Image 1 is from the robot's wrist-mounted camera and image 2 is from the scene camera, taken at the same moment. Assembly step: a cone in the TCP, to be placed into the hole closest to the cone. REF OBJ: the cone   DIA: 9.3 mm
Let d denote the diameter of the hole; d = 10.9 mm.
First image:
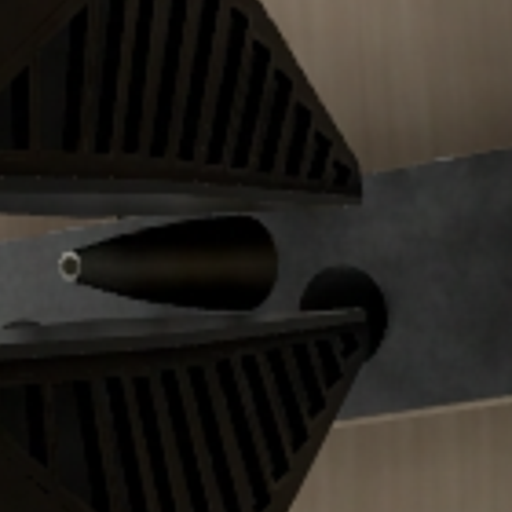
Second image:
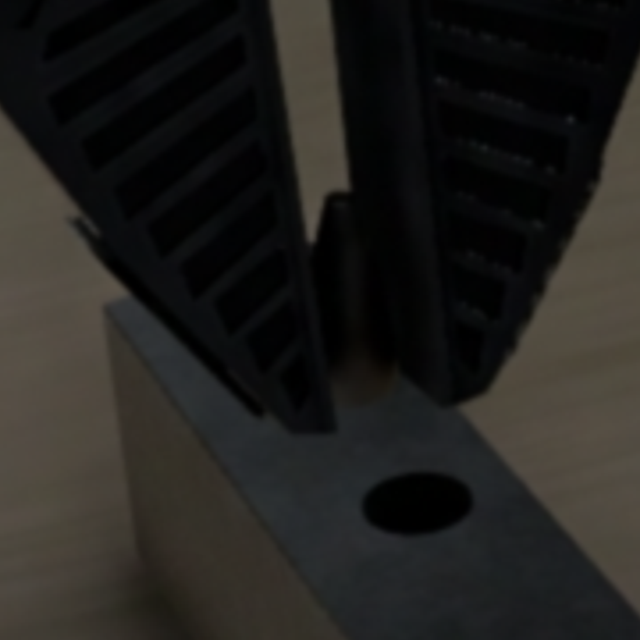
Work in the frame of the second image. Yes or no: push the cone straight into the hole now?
No. Tilt the cone's tail end 5° to the far side, pivoting on its leading end. Move the cone 5.5 mm right and 0.9 mm to the far side. Then push it straight in.
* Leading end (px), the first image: (241, 263)
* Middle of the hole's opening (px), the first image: (342, 317)
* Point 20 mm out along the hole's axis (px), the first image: (206, 322)
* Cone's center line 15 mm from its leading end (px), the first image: (116, 265)
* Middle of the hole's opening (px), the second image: (417, 503)
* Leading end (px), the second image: (348, 378)
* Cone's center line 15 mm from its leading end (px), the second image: (341, 244)
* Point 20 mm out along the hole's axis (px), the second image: (403, 325)
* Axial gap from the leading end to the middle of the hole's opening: 15.4 mm
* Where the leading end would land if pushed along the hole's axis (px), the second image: (360, 514)
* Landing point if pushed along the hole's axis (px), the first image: (343, 263)
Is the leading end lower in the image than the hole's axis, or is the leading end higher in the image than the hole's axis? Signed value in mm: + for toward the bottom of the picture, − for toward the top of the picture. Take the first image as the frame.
-5.6
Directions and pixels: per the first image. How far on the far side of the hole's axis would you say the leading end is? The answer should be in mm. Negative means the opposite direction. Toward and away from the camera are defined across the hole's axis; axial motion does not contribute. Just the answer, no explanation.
-0.3
